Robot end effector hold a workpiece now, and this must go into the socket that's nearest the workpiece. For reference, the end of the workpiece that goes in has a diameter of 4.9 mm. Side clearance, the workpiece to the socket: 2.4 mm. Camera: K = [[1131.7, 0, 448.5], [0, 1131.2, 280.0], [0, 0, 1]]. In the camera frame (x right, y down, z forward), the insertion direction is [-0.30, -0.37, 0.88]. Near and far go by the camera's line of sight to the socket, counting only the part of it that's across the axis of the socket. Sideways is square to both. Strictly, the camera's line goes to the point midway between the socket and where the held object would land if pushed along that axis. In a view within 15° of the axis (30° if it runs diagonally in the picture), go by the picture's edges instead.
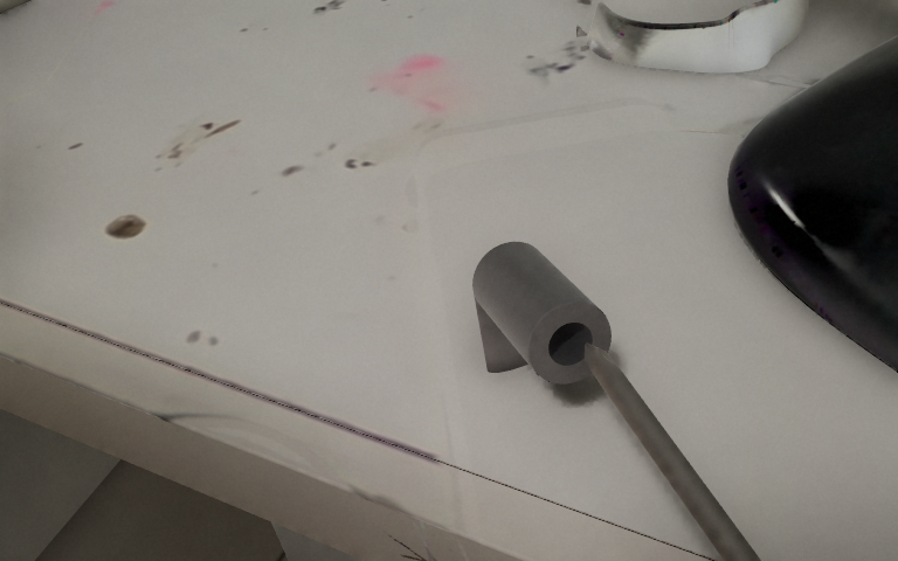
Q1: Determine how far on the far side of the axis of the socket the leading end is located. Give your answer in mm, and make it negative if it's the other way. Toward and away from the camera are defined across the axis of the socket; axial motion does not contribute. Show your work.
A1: Leading end at (586, 343), socket at (570, 344)
Gap along the axis ≈ 5.7 mm
Pushed straight in, it lands at (575, 331)
Its miss has a component of 6.0 px to the near side
Scale that way ≈ 4.09 px/mm
Offset = 6.0 / 4.09 = 1.5 mm
=> -1.5
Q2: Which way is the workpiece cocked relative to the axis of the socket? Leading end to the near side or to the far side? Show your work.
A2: If it were straight, the workpiece would be seen about 35° from end-on
It's seen about 49° from end-on
Its tail end leans 49 - 35 = 14° to the far side, so its leading end points to the near side
=> near side
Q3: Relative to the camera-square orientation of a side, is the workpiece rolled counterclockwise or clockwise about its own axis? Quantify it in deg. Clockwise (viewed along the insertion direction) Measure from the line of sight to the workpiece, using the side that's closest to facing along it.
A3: counterclockwise, 24°
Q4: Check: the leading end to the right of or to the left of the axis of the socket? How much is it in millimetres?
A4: right, 2.4 mm
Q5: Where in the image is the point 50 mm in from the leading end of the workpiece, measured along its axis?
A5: (720, 529)
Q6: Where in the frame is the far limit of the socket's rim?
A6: (584, 358)
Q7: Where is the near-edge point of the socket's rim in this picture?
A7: (556, 329)
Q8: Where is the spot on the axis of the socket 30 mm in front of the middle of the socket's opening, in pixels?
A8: (636, 415)
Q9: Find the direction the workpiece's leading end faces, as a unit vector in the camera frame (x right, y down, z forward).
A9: [-0.35, -0.57, 0.74]
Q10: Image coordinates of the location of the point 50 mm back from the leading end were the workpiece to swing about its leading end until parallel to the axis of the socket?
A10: (713, 477)
